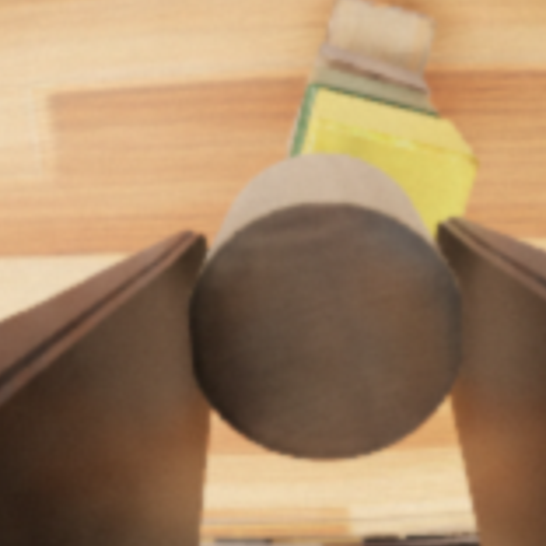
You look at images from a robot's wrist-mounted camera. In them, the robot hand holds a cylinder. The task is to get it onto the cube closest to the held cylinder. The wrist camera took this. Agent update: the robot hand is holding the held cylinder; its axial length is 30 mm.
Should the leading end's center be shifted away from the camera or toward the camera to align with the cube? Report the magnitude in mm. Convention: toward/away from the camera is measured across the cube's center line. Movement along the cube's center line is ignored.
4.3 mm away

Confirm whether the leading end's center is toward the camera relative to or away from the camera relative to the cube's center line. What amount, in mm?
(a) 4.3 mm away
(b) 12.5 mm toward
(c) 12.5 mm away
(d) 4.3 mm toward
d

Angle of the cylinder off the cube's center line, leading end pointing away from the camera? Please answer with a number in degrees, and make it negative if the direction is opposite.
5.9
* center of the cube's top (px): (376, 219)
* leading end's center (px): (322, 253)
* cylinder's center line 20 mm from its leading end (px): (324, 305)
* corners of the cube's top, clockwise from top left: (314, 116), (482, 159), (432, 312), (275, 277)
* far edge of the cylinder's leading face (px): (331, 347)
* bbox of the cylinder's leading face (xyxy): [220, 152, 424, 348]
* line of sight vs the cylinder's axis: 16.7 degrees
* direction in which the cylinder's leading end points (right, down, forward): [-0.04, -0.26, 0.96]
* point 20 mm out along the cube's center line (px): (385, 267)
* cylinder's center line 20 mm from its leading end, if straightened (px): (321, 322)
